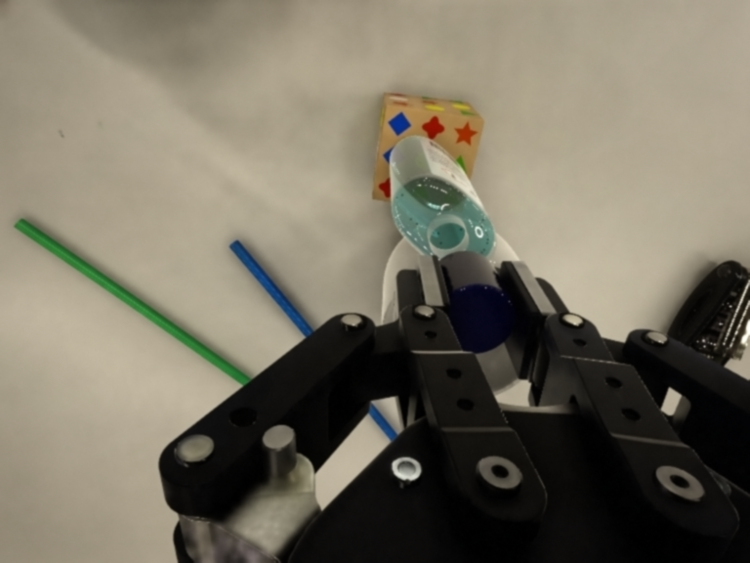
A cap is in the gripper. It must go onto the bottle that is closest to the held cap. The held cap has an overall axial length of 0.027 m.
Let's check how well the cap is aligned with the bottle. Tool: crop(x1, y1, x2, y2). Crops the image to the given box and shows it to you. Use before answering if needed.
crop(380, 180, 550, 350)
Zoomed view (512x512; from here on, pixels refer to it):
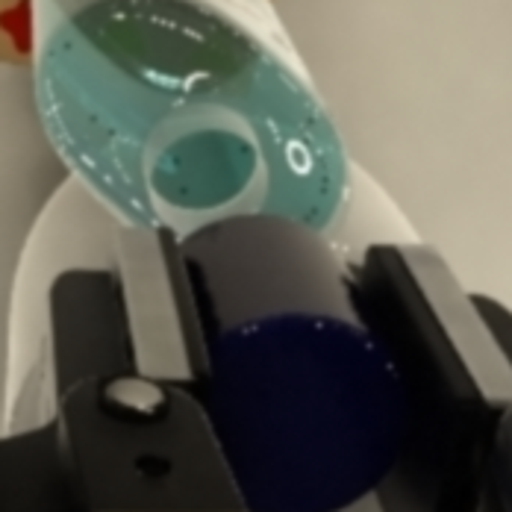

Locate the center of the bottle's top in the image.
(201, 158)

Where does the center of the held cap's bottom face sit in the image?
(248, 307)

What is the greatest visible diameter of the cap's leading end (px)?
210 px

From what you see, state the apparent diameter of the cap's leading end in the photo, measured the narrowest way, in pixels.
182 px

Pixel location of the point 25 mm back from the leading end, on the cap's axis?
(286, 419)

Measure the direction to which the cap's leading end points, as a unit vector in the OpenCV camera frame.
[0.00, -0.45, 0.89]

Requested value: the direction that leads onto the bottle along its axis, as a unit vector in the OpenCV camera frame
[0.01, -0.45, 0.89]

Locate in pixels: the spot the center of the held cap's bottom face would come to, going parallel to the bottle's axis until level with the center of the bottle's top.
(213, 198)

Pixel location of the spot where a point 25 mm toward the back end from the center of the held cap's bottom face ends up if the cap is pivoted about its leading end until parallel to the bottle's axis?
(283, 420)

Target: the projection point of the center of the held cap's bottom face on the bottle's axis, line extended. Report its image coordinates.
(234, 262)

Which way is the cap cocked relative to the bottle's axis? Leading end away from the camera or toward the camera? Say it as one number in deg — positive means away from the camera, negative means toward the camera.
0

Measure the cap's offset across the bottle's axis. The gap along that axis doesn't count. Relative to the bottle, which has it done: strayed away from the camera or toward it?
away
